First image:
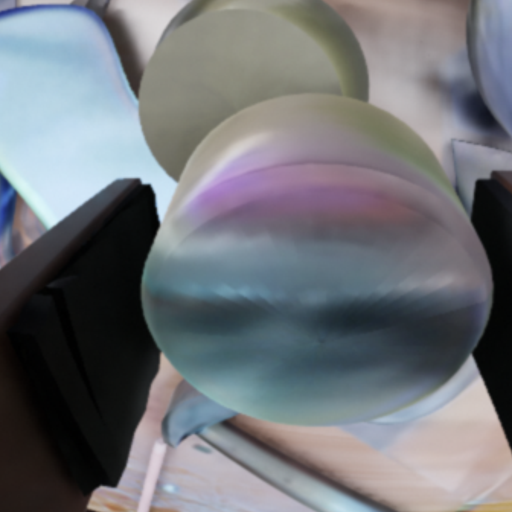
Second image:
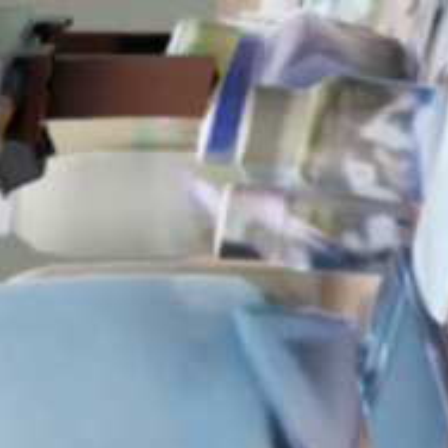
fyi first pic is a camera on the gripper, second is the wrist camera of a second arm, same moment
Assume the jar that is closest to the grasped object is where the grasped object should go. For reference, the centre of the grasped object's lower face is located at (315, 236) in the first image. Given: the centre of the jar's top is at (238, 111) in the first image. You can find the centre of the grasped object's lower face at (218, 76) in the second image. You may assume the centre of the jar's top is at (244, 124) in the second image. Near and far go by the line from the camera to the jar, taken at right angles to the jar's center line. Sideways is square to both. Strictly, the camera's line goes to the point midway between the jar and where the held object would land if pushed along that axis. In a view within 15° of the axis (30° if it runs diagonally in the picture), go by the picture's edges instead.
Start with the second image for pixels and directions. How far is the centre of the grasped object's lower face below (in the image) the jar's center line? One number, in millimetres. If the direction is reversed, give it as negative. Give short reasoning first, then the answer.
Leading end at (218, 76), jar at (244, 124)
Gap along the axis ≈ 13.5 mm
Pushed straight on, it lands at (252, 78)
Its miss has a component of 46.5 px up in the image
Scale that way ≈ 2.18 px/mm
Offset = 46.5 / 2.18 = 21.3 mm
=> -21.3
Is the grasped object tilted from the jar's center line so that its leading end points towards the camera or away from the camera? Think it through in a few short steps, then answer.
If it were straight, the grasped object would be seen about 86° from end-on
It's seen about 84° from end-on
Its rear end leans 86 - 84 = 2° towards the camera, so its leading end points away from the camera
=> Away
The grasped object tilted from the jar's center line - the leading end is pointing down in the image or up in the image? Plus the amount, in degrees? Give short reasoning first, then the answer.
Leading end at (218, 76)
10 mm back along its center line: (194, 72)
If it were straight, that would be at (193, 75)
The difference has a component of 3.6 px up in the image
At about 2.19 px/mm, that's 3.6 / 2.19 = 1.6 mm
Its rear end leans asin(1.6 / 10) = 9° that way, so its leading end points down in the image
=> Down, 9 deg
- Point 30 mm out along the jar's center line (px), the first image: (200, 156)
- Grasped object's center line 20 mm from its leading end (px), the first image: (317, 327)
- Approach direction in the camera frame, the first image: [0.04, -0.37, 0.93]
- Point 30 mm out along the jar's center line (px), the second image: (169, 121)
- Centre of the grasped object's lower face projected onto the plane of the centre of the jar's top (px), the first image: (313, 205)
